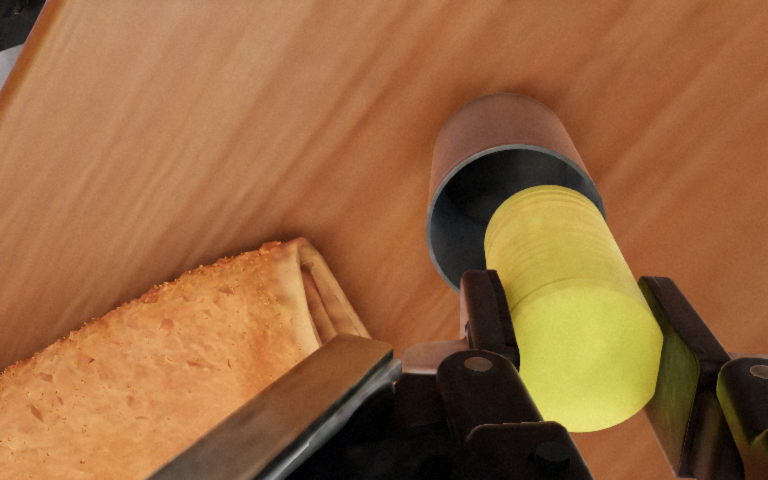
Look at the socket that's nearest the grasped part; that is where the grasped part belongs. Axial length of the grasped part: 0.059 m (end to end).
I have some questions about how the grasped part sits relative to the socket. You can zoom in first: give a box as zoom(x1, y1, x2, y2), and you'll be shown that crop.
zoom(310, 50, 700, 440)
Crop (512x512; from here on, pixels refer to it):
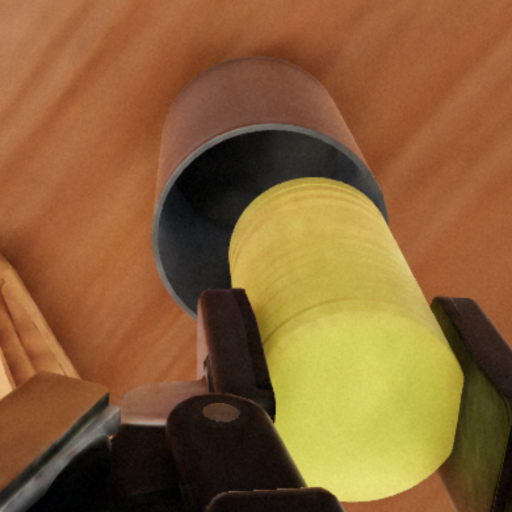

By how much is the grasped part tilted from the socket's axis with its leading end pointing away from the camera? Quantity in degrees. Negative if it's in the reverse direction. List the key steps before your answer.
If it were straight, the grasped part would be seen about 23° from end-on
It's seen about 22° from end-on
Its rear end leans 23 - 22 = 1° closer to the camera, so its leading end points farther from the camera
=> 1

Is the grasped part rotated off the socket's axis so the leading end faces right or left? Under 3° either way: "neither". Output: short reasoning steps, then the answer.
Leading end at [309, 252]
50 mm back along its center line: [347, 378]
If it were straight, that would be at [344, 382]
The difference has a component of 3.4 px right
At about 7.11 px/mm, that's 3.4 / 7.11 = 0.5 mm
Its rear end leans asin(0.5 / 50) = 1° that way, so its leading end points left
=> neither

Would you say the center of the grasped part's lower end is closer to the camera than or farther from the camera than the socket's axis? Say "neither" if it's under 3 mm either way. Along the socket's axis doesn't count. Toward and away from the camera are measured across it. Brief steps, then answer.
Leading end at [309, 252], socket at [269, 237]
Gap along the axis ≈ 1.6 mm
Pushed straight in, it lands at [308, 249]
Its miss has a component of 20.2 px farther from the camera
Scale that way ≈ 4.98 px/mm
Offset = 20.2 / 4.98 = 4.1 mm
=> Farther

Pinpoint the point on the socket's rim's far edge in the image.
[292, 336]

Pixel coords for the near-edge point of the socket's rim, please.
[244, 132]

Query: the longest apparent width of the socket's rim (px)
225 px

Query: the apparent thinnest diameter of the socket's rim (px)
207 px

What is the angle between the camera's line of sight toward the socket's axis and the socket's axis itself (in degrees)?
21°
